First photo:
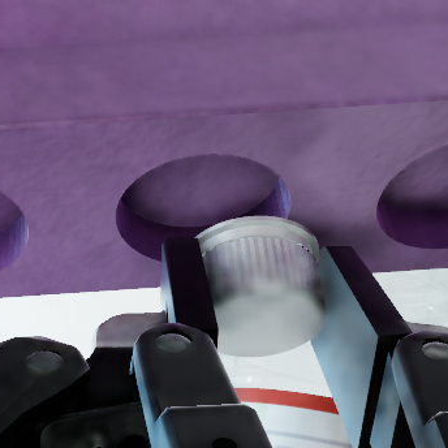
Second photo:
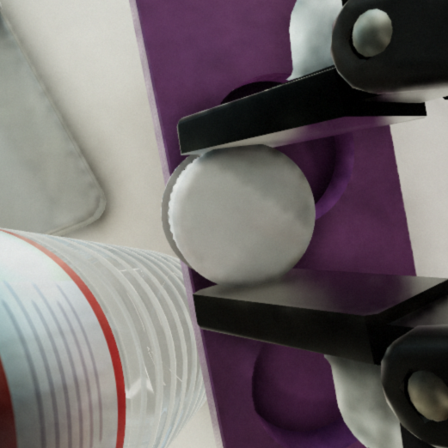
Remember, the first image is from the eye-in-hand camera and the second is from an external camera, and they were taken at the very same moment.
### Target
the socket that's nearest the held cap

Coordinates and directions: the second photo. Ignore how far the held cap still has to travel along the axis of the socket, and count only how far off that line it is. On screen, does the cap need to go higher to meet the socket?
Yes
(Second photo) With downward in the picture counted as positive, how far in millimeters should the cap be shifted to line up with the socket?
-12.2 mm
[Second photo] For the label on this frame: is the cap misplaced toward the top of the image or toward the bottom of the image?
Bottom
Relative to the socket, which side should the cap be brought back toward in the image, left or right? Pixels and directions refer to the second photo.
Right
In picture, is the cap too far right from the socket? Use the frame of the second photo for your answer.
No
